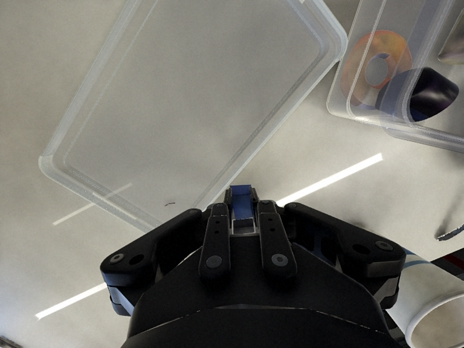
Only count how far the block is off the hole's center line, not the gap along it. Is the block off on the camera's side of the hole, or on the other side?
the camera's side
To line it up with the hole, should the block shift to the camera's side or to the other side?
the other side
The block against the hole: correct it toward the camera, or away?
away
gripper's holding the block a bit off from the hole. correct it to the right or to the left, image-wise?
to the left
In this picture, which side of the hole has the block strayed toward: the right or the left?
It has strayed toward the right.
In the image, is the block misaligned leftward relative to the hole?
No
